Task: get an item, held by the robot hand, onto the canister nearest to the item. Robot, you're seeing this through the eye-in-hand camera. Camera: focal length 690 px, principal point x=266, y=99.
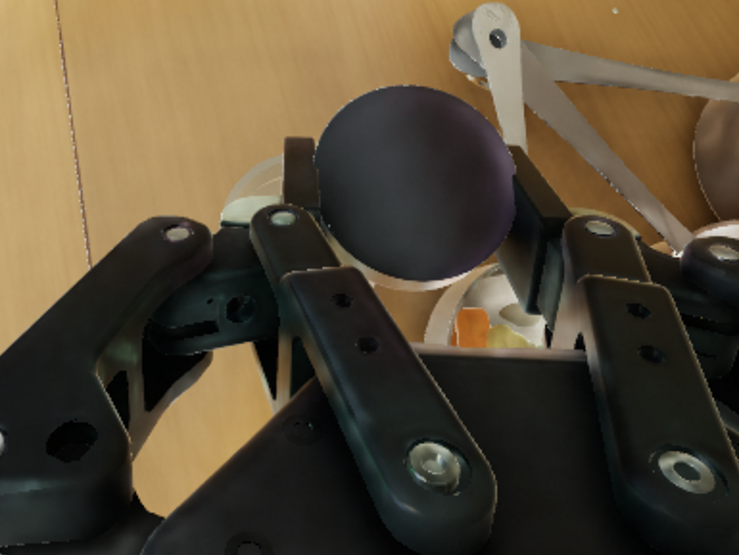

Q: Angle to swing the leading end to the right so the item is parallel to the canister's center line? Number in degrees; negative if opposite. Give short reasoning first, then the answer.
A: Leading end at x=405, y=192
10 mm back along its center line: x=413, y=179
If it were straight, that would be at x=412, y=177
The difference has a component of 1.4 px to the right
At about 4.75 px/mm, that's 1.4 / 4.75 = 0.3 mm
Its top leans asin(0.3 / 10) = 2° that way, so its leading end points to the left
So: 2
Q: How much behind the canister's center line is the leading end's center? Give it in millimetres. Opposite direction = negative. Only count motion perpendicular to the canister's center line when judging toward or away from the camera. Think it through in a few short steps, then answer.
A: Leading end at x=405, y=192, canister at x=301, y=228
Gap along the axis ≈ 7.3 mm
Pushed straight on, it lands at x=400, y=202
Its miss has a component of 53.0 px away from the viewer
Scale that way ≈ 4.07 px/mm
Offset = 53.0 / 4.07 = 13.0 mm
So: 13.0
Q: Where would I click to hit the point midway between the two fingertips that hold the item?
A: x=396, y=176
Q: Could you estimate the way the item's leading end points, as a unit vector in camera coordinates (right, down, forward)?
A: [0.01, 0.42, 0.91]
